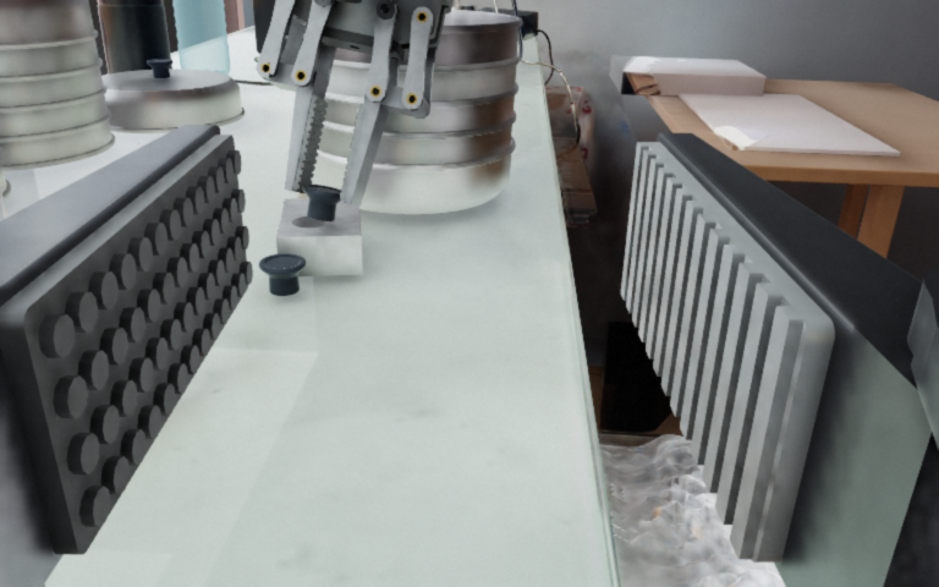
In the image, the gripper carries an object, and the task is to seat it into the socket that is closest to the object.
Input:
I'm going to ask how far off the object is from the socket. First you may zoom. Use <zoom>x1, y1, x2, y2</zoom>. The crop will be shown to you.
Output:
<zoom>260, 140, 390, 270</zoom>
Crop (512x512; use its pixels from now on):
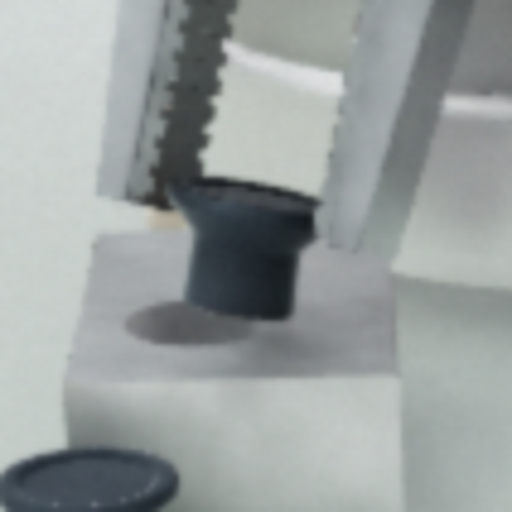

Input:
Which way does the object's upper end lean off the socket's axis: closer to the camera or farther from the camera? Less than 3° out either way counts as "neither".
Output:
farther

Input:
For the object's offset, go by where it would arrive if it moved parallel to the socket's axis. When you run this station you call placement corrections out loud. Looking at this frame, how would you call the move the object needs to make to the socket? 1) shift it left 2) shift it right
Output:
1

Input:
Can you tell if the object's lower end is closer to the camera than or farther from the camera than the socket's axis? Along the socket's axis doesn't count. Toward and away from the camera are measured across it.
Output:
closer

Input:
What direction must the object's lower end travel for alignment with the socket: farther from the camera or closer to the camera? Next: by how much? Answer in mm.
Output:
farther, 10 mm

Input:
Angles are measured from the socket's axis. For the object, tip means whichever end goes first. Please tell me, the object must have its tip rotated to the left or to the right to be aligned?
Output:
To the right.

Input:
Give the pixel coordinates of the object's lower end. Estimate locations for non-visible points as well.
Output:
(236, 307)

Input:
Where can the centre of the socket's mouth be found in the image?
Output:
(197, 322)

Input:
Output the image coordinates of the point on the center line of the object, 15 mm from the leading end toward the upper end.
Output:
(253, 207)

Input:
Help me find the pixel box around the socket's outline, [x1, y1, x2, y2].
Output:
[123, 299, 271, 346]

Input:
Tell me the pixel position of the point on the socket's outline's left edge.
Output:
(123, 325)

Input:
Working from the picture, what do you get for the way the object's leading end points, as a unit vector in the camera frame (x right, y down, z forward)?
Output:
[-0.20, 0.95, 0.25]

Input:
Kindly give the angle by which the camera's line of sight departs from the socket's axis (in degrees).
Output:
71°

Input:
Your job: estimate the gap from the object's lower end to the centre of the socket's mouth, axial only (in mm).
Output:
5 mm

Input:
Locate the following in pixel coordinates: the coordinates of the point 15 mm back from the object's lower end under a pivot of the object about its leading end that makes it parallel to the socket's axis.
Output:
(231, 209)

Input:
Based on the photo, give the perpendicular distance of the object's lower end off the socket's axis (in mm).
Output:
11 mm
